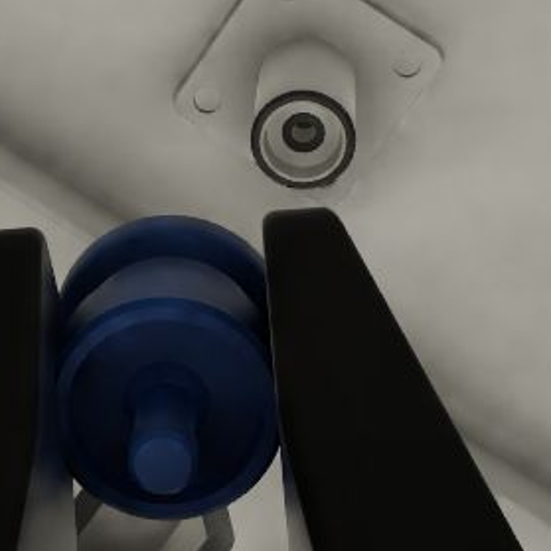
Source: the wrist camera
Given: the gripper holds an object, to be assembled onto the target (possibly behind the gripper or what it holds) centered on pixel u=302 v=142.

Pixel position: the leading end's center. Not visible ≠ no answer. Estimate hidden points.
(170, 322)
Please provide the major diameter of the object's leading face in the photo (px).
232
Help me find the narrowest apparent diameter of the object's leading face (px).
216
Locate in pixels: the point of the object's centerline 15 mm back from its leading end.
(166, 413)
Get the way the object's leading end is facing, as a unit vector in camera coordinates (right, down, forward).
[0.07, -0.26, 0.96]
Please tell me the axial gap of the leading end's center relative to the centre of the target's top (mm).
40.5
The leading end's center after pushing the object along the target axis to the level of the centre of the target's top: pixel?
(210, 113)
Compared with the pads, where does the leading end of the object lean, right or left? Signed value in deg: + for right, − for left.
-0.1
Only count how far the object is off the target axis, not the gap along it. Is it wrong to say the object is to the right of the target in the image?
Yes
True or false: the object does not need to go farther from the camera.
False
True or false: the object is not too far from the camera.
True
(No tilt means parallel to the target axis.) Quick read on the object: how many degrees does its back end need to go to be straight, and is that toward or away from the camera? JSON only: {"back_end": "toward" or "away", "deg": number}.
{"back_end": "away", "deg": 5.3}
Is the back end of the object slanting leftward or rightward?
It slants rightward.
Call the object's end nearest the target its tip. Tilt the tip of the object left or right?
Right
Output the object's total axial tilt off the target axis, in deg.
6.2
